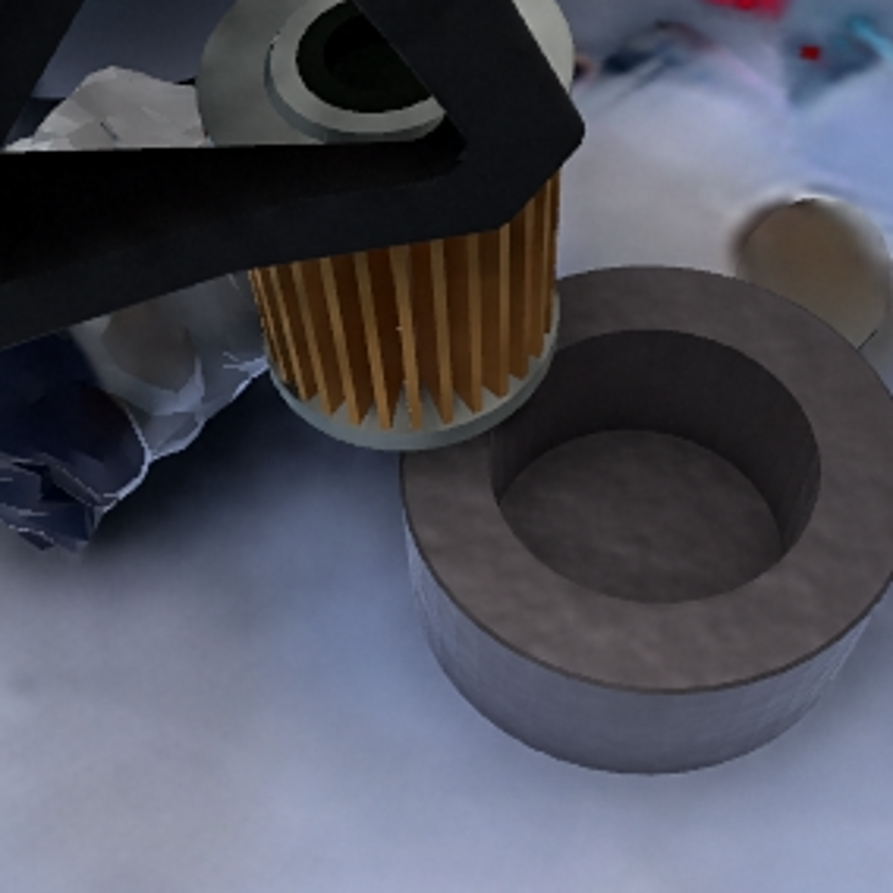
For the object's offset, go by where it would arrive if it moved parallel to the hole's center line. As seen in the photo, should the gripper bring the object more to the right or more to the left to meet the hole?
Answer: It should bring it more to the right.
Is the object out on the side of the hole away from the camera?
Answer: Yes
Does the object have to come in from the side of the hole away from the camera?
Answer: Yes
